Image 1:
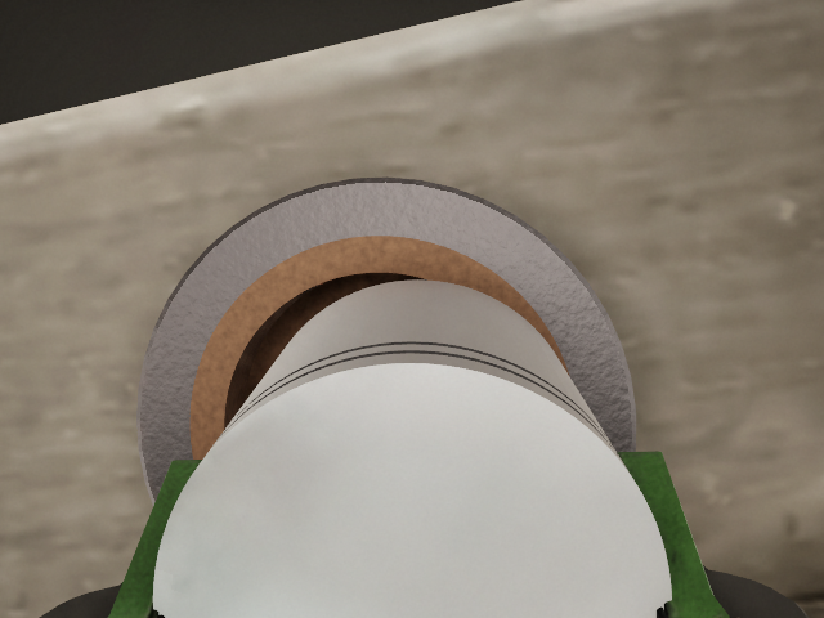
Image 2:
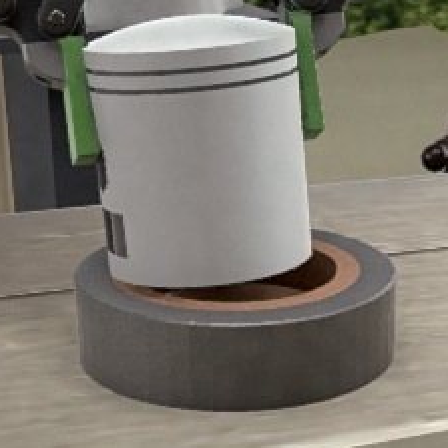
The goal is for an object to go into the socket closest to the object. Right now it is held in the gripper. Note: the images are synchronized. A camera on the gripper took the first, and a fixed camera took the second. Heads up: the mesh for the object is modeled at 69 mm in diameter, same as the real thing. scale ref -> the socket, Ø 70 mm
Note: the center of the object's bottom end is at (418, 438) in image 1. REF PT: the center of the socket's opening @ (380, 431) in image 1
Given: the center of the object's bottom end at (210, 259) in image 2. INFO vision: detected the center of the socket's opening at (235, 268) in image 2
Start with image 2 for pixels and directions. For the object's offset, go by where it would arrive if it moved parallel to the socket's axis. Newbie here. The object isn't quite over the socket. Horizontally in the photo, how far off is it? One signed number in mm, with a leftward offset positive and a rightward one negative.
+8.6 mm
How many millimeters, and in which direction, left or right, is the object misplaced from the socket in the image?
8.6 mm, left
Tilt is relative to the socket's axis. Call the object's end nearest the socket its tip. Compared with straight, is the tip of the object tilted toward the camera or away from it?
The tip is tilted 4° toward the camera.
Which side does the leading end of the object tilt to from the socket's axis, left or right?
Right
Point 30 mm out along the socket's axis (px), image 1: (361, 470)
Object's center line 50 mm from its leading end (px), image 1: (414, 538)
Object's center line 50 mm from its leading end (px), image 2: (195, 111)
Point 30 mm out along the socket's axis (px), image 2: (234, 182)
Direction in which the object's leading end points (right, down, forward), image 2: [0.08, 0.93, 0.36]
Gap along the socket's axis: 3.5 mm
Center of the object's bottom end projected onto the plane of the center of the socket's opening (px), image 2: (210, 269)
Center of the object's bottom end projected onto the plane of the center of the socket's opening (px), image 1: (419, 434)
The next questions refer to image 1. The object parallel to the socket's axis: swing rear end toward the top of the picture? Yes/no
Yes
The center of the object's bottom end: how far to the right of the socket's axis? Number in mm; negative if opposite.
8.6
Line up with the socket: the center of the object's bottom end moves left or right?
Left
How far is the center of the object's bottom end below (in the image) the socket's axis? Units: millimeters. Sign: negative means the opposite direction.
0.5
